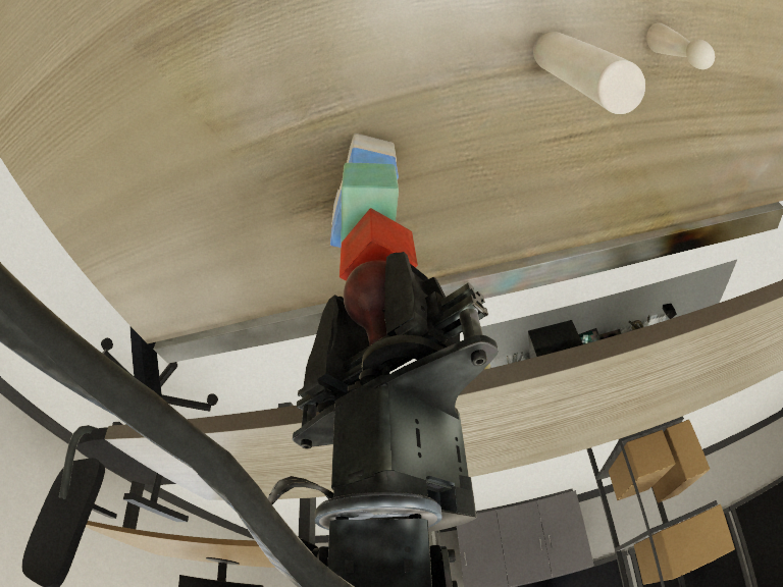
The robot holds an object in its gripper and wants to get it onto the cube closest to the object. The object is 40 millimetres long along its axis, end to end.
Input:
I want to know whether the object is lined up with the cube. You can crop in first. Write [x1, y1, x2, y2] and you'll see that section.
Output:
[310, 220, 470, 380]
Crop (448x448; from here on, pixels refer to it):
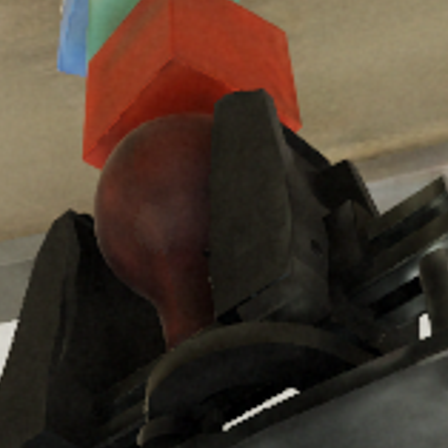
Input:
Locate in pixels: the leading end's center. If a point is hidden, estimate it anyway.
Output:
[188, 173]
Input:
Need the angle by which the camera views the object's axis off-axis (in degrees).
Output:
43
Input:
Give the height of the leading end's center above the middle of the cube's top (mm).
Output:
5.5
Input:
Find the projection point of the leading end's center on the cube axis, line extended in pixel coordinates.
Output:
[190, 166]
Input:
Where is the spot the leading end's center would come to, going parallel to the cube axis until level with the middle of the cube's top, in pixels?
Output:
[187, 152]
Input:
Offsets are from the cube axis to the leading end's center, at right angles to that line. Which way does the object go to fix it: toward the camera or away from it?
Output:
Toward the camera, 1.7 mm.
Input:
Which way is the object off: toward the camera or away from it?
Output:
Away from the camera, 1.7 mm.
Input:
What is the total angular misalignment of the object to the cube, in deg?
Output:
1
